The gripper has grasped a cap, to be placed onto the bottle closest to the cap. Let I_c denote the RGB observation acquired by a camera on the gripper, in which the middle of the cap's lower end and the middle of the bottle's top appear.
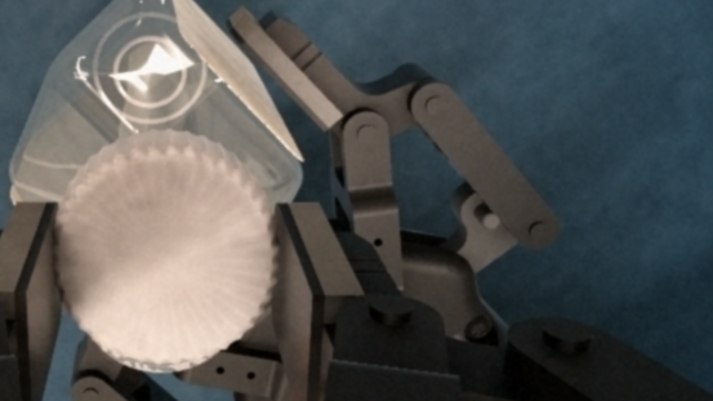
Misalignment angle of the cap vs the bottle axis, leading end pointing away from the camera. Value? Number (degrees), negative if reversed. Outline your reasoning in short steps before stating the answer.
If it were straight, the cap would be seen about 23° from end-on
It's seen about 17° from end-on
Its tail end leans 23 - 17 = 6° toward the camera, so its leading end points away from the camera
So: 6
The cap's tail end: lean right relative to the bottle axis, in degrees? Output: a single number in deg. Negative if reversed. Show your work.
Leading end at [163, 233]
10 mm back along its center line: [164, 251]
If it were straight, that would be at [165, 257]
The difference has a component of 0.7 px left
At about 6.25 px/mm, that's 0.7 / 6.25 = 0.1 mm
Its tail end leans asin(0.1 / 10) = 1° that way, so its leading end points right
So: -1
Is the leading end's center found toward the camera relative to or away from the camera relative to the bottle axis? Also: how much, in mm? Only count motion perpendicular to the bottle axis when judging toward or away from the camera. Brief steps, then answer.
Leading end at [163, 233], bottle at [161, 301]
Gap along the axis ≈ 9.5 mm
Pushed straight on, it lands at [162, 213]
Its miss has a component of 87.9 px toward the camera
Scale that way ≈ 5.01 px/mm
Offset = 87.9 / 5.01 = 17.5 mm
So: 17.5 mm toward
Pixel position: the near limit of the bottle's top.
[157, 225]
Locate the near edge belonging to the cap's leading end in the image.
[158, 127]
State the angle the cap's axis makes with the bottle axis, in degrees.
6
